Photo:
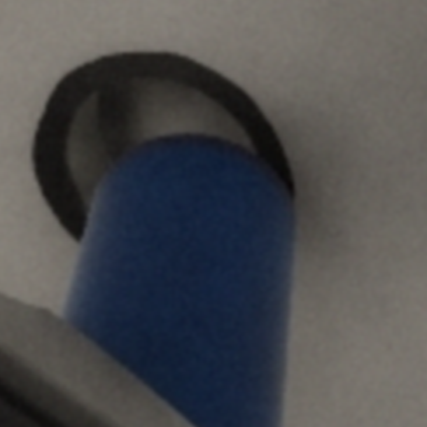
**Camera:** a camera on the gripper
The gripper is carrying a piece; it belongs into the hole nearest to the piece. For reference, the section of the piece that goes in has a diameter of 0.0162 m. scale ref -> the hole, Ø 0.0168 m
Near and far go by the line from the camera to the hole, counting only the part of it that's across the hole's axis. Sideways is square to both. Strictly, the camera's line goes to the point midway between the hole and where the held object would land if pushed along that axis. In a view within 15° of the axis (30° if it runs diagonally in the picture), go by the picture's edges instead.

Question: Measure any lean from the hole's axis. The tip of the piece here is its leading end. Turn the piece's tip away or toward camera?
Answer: toward
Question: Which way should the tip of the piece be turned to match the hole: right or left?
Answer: Right
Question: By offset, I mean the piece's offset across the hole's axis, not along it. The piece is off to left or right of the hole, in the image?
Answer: Right
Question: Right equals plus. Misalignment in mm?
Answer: 4 mm
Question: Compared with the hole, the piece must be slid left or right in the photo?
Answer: Left
